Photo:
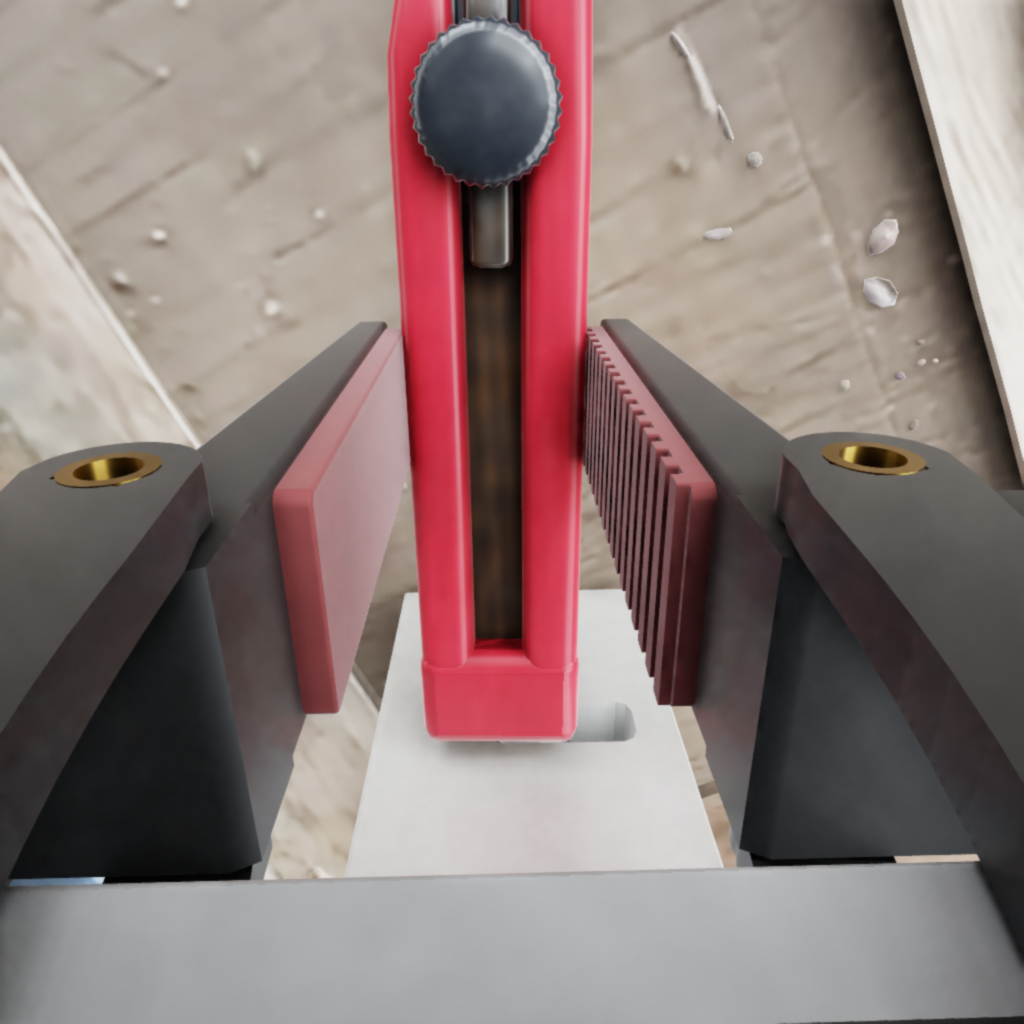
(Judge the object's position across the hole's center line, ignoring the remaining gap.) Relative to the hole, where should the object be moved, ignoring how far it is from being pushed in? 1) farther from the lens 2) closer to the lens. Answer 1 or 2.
1
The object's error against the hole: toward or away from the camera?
Toward
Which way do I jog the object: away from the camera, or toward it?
away
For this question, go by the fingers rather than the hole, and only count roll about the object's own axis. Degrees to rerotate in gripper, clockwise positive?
-3°
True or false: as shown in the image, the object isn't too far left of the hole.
False
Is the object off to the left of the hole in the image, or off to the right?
It's off to the left.
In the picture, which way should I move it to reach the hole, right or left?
right
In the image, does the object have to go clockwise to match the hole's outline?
No.
